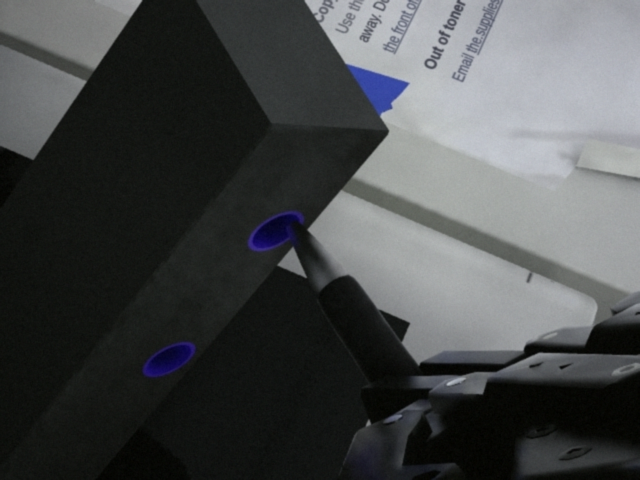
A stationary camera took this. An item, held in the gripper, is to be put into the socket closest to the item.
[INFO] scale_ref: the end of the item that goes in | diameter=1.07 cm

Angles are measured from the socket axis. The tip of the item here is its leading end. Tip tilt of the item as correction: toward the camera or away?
As correction, the tip should be tilted 1.7° away from the camera.
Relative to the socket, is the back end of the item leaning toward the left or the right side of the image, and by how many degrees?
Toward the right side, 2.9 degrees
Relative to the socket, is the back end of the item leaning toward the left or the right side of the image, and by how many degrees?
Toward the right side, 2.9 degrees
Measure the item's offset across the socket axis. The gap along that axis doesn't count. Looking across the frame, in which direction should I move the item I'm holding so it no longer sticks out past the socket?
To the left.
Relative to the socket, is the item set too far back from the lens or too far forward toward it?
Too far forward toward the lens, 3.9 mm.
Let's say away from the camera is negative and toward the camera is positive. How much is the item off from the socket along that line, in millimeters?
+3.9 mm
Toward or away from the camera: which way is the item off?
Toward the camera
